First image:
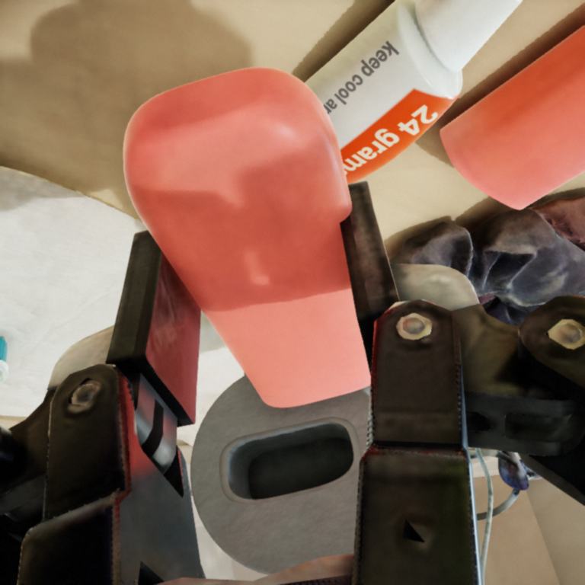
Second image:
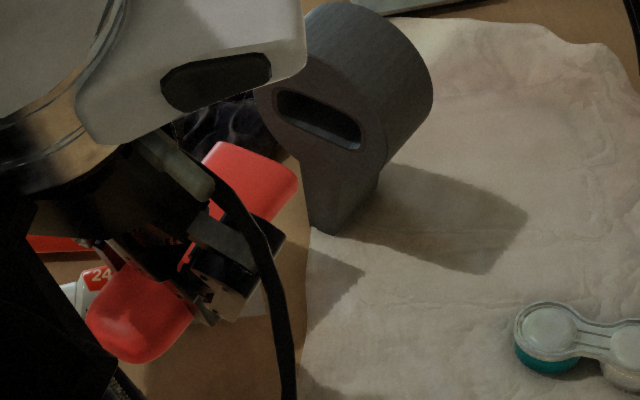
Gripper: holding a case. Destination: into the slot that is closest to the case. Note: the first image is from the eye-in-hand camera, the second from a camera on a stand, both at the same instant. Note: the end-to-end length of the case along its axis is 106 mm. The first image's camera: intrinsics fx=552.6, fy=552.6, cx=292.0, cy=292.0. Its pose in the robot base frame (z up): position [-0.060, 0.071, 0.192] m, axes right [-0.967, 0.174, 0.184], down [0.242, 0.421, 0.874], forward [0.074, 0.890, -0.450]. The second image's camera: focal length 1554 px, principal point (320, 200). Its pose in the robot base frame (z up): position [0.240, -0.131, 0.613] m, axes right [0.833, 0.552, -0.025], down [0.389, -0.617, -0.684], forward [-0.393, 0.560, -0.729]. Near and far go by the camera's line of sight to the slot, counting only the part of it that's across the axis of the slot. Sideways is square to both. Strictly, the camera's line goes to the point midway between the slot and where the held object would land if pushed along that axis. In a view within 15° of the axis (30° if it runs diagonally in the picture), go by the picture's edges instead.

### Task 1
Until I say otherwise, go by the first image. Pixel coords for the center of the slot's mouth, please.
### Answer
(289, 460)

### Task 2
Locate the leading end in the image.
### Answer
(322, 370)

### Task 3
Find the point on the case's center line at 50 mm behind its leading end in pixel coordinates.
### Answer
(287, 290)

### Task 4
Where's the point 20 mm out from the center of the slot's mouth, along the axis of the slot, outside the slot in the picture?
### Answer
(277, 450)

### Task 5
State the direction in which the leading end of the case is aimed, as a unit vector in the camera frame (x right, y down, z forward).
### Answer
[0.22, 0.49, 0.84]

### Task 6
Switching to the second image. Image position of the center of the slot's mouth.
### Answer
(318, 118)

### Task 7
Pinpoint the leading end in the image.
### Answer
(257, 165)

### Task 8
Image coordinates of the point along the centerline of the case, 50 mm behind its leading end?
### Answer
(191, 247)

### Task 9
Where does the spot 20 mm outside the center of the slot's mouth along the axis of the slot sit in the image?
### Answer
(291, 146)

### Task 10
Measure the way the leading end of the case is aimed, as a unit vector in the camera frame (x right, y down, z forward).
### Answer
[0.53, -0.69, 0.50]

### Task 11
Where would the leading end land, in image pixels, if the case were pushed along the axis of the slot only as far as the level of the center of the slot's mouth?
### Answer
(284, 137)

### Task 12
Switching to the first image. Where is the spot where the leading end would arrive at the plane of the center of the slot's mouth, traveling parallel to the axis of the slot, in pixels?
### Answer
(330, 388)

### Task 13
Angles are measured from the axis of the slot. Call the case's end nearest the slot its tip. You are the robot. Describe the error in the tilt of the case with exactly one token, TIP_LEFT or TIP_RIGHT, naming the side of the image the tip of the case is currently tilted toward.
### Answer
TIP_RIGHT

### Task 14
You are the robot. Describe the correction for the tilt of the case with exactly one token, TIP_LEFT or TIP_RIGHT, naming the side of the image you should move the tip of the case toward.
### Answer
TIP_LEFT

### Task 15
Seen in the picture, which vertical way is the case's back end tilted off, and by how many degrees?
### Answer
Up, 5.0°

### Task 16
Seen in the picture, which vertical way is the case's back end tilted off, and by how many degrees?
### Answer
Up, 5.0°

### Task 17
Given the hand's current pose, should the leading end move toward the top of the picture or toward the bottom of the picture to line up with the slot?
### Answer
Down

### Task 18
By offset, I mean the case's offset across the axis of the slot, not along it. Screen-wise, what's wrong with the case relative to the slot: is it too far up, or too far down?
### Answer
It's too far up on the screen.

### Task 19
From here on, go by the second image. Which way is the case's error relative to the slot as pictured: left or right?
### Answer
Left

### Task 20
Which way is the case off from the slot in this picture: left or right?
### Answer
left
